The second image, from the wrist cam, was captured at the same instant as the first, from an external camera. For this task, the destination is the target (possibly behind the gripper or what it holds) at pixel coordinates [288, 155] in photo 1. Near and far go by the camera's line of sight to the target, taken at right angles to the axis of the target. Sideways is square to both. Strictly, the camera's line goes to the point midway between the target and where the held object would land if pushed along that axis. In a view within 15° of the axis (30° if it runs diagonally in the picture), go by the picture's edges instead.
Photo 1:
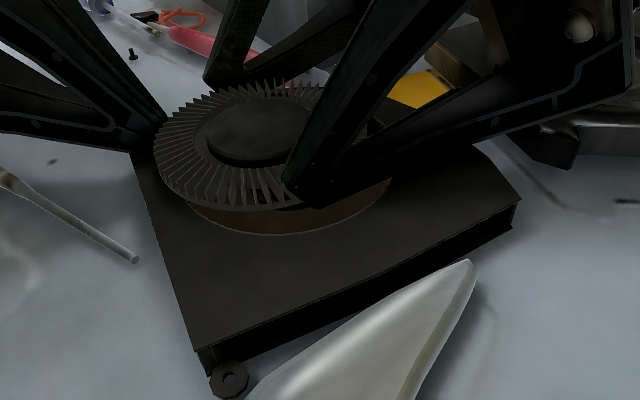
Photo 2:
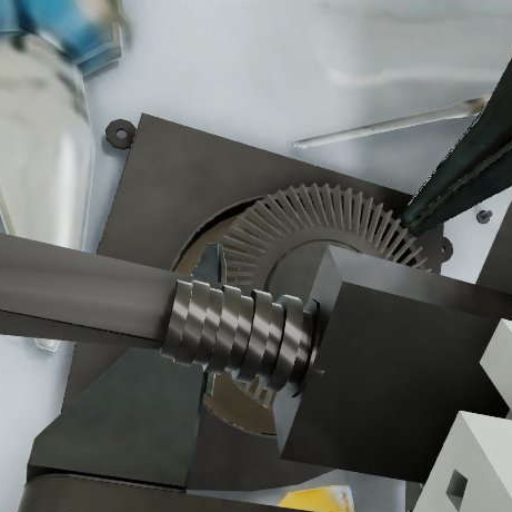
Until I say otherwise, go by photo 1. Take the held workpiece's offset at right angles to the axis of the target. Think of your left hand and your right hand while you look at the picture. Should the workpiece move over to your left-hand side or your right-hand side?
It should move over to the right-hand side.

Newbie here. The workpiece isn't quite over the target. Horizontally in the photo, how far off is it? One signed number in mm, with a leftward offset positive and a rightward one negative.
+6 mm

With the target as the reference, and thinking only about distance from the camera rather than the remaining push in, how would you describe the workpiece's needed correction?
Closer to the camera
